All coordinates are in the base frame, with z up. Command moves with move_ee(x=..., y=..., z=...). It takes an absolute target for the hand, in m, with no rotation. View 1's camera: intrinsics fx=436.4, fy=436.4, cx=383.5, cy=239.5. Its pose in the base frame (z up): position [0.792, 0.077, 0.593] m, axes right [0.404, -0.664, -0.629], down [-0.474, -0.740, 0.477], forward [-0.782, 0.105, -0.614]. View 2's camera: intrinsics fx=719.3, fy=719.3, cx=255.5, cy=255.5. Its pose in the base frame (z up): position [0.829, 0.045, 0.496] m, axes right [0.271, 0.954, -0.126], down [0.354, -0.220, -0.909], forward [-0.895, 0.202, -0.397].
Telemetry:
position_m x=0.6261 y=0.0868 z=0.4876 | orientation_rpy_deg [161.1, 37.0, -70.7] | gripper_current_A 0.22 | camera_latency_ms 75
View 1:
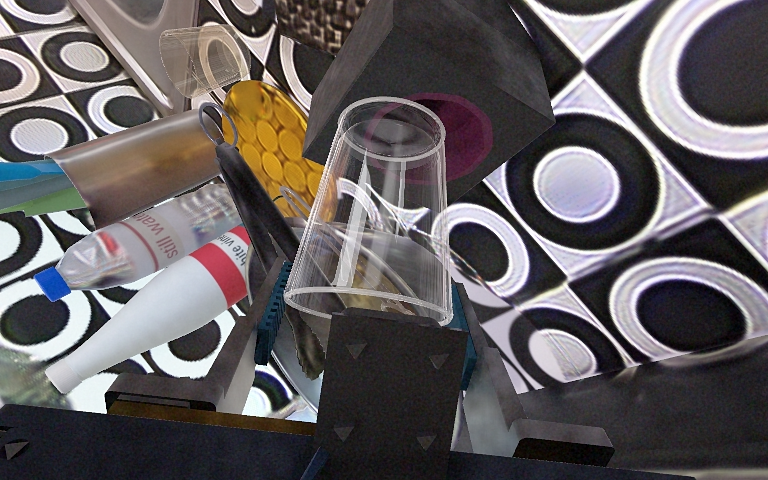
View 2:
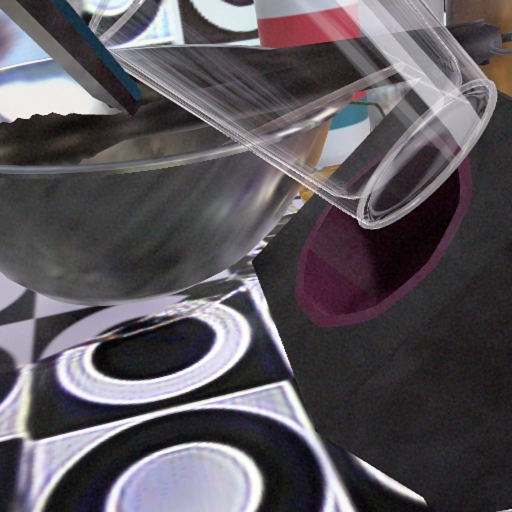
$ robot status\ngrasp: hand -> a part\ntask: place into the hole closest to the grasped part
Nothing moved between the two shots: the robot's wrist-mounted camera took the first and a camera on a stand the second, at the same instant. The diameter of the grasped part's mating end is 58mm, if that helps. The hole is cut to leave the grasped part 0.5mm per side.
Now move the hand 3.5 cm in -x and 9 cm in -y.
move_ee(x=0.5911, y=-0.0032, z=0.4876)

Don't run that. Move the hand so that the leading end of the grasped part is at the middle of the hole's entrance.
move_ee(x=0.6198, y=0.0736, z=0.4671)
